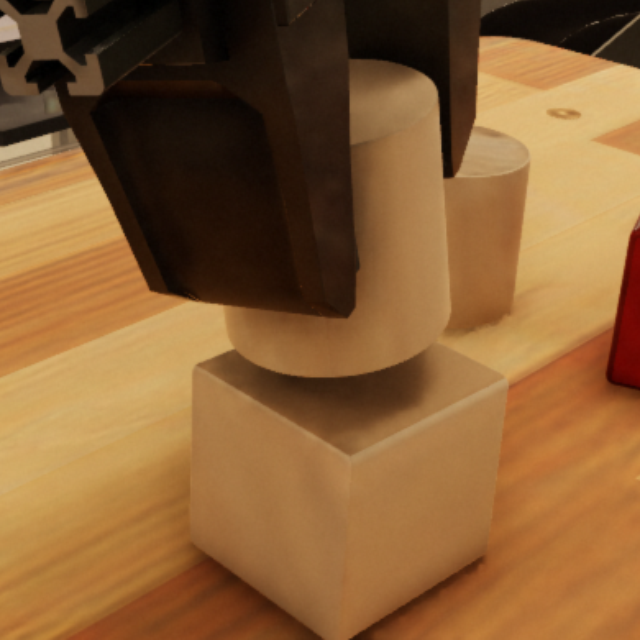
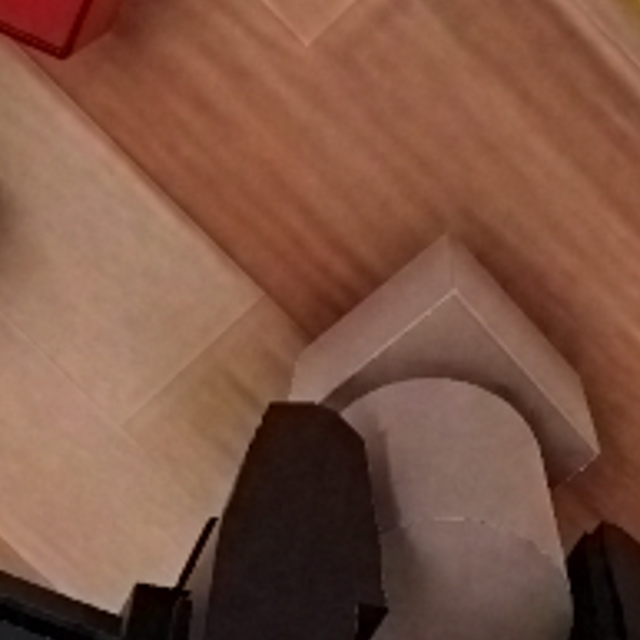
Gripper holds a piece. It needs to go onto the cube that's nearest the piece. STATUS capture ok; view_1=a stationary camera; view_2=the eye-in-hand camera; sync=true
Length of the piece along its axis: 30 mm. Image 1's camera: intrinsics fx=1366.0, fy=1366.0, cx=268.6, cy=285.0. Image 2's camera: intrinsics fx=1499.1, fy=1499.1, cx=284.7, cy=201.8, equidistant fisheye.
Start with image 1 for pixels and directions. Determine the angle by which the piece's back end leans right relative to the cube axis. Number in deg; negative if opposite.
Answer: -8

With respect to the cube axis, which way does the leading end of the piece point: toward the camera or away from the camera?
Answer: away

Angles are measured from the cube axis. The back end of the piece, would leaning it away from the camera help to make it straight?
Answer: Yes

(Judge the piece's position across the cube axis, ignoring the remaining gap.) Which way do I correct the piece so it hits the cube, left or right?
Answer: right

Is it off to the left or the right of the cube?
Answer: left

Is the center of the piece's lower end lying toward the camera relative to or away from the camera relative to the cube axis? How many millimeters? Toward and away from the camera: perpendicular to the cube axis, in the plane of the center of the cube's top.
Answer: away, 1.8 mm

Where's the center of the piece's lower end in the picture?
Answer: (337, 316)

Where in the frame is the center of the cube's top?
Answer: (350, 368)

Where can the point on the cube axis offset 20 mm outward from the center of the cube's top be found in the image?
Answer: (359, 227)

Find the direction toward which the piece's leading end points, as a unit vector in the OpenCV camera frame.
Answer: [0.12, 0.87, 0.49]

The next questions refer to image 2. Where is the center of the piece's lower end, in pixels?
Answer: (426, 477)

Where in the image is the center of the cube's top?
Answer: (442, 443)

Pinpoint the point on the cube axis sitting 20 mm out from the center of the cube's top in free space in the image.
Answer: (444, 511)

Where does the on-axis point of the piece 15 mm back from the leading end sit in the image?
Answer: (433, 547)

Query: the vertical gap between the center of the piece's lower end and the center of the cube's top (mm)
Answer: 6.5 mm

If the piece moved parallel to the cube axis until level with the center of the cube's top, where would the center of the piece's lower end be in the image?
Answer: (426, 456)

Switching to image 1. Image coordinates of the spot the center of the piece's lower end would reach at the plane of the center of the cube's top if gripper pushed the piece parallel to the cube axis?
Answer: (335, 360)

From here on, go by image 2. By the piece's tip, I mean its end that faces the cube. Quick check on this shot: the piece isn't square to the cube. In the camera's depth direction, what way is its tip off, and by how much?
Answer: Toward the camera, 9°

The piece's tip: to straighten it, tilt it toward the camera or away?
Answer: Away, by 9°.
